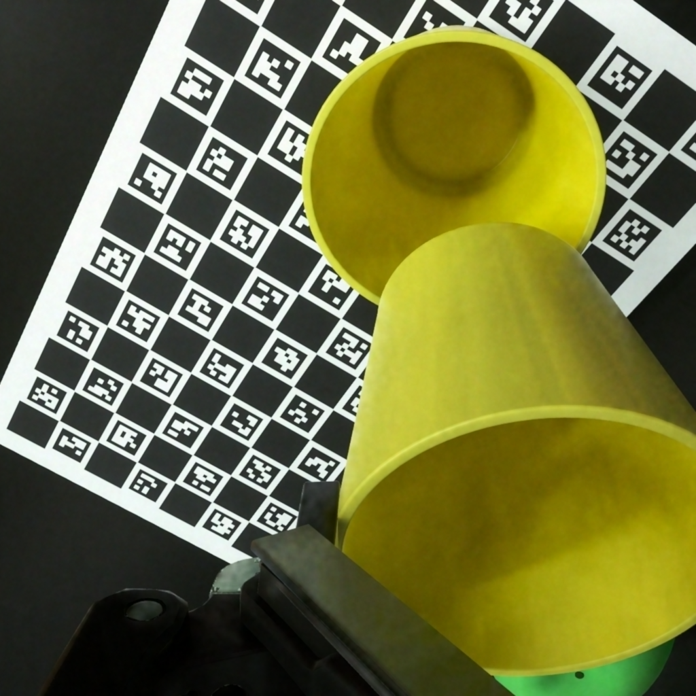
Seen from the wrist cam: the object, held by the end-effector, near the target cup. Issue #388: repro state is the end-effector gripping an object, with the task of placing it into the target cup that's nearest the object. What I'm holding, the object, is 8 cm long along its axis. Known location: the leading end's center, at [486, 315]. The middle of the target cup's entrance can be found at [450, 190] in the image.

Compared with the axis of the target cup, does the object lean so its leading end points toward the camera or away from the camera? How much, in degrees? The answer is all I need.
8° toward
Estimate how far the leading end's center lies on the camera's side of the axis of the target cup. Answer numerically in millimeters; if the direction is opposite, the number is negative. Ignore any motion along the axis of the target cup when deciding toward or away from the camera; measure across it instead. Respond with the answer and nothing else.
-31
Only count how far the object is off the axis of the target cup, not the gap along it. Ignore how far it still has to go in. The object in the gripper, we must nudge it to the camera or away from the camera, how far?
To the camera, 31 mm.
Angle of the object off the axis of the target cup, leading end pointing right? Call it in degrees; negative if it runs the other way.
-5
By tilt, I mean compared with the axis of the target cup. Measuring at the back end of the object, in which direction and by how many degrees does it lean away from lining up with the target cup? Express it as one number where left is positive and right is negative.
-5°
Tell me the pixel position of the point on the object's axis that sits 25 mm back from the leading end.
[498, 374]
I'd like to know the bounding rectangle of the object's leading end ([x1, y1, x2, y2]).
[379, 219, 596, 396]
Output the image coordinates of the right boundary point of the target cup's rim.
[597, 184]
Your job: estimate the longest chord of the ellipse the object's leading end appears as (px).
220
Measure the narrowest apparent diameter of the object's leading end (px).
175
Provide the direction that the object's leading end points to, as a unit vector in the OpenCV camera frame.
[0.02, -0.61, 0.79]
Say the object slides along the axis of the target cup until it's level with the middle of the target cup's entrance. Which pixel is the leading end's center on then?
[485, 299]
